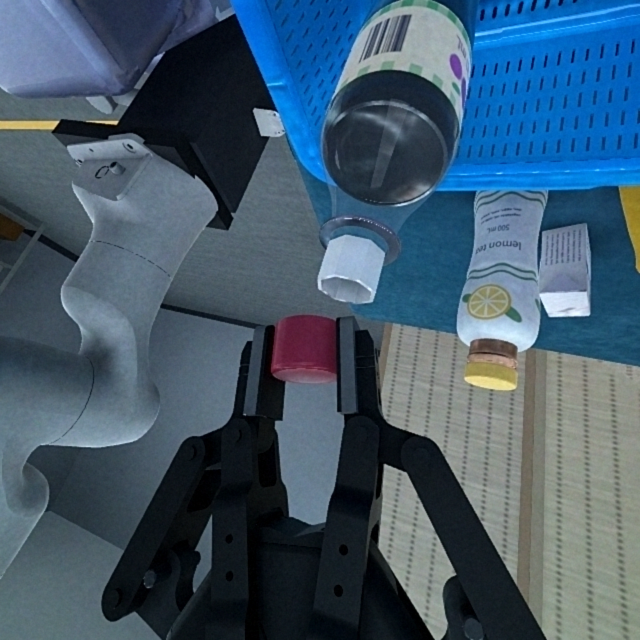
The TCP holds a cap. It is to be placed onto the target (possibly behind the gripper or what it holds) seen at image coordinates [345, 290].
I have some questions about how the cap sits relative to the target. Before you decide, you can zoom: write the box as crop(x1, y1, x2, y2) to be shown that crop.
crop(240, 240, 400, 400)
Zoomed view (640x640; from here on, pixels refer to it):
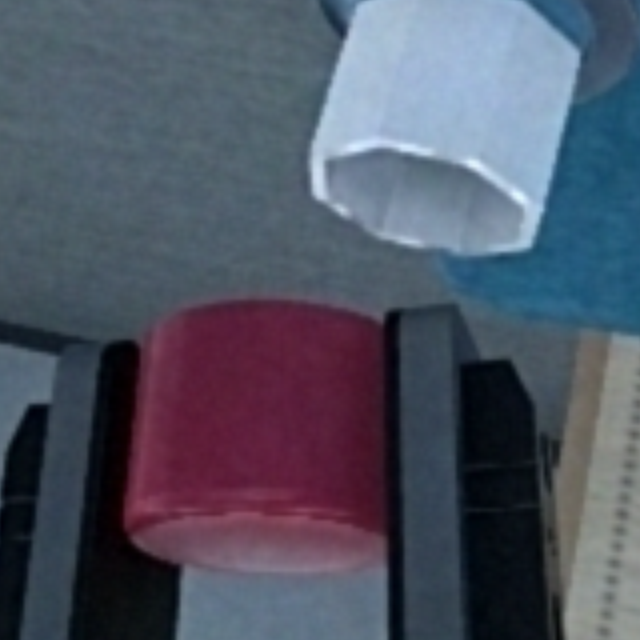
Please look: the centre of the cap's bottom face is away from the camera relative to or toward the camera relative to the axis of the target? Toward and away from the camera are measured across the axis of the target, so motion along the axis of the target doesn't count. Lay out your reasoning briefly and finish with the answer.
Leading end at (279,358), target at (422,202)
Gap along the axis ≈ 14.3 mm
Pushed straight on, it lands at (315,240)
Its miss has a component of 66.4 px away from the camera
Scale that way ≈ 3.71 px/mm
Offset = 66.4 / 3.71 = 17.9 mm
=> Away
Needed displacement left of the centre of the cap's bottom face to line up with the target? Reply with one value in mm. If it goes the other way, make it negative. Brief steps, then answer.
Leading end at (279,358), target at (422,202)
Gap along the axis ≈ 14.3 mm
Pushed straight on, it lands at (315,240)
Its miss has a component of 91.4 px left
Scale that way ≈ 9.55 px/mm
Offset = 91.4 / 9.55 = 9.6 mm
=> -9.6
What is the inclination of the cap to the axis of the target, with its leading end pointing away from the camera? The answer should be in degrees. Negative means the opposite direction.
7
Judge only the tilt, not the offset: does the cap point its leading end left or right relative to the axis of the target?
Left
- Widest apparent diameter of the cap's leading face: 274 px
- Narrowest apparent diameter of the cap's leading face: 106 px
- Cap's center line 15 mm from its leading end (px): (271,492)
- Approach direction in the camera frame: [0.28, -0.91, 0.31]
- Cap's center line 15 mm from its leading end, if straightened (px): (238,490)
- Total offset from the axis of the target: 20.3 mm
